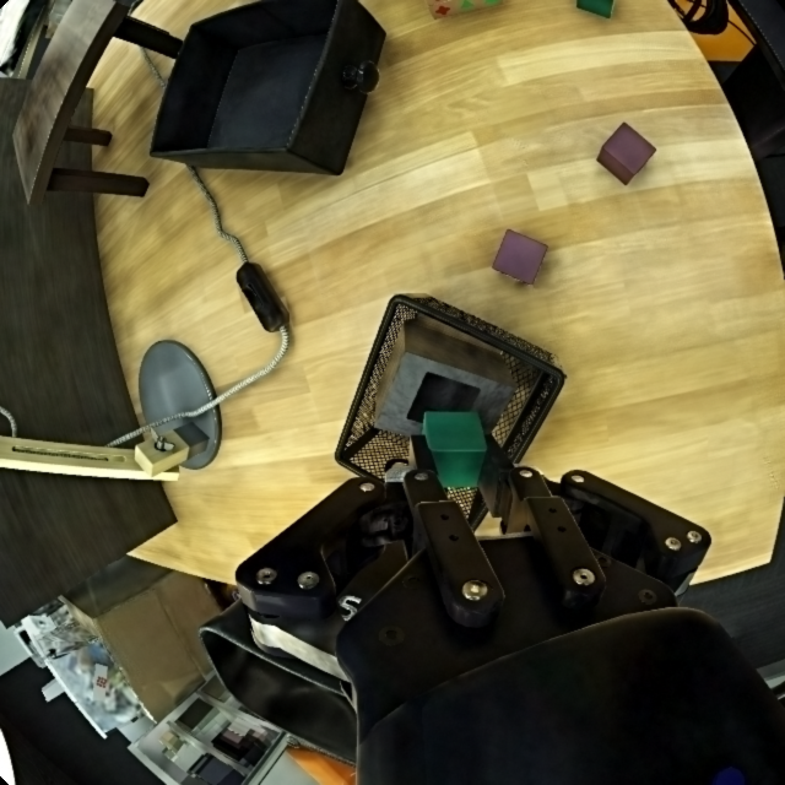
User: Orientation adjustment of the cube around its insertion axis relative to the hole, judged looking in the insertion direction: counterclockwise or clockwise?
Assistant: clockwise

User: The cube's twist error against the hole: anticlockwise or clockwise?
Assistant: The twist error is anticlockwise.

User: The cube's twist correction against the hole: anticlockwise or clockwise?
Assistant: The twist correction is clockwise.

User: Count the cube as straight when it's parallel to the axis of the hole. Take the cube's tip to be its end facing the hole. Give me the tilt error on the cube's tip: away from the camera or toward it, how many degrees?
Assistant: Toward the camera, 6°

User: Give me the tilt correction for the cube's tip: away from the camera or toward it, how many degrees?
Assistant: Away from the camera, 6°

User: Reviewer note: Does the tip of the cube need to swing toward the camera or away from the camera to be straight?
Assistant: The tip needs to swing 6° away from the camera.

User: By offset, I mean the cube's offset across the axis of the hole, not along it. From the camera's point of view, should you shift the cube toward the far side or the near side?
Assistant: The near side

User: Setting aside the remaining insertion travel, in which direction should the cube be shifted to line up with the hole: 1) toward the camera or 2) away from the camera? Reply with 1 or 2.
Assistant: 1

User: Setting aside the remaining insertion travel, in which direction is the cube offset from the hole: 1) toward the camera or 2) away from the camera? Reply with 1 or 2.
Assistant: 2
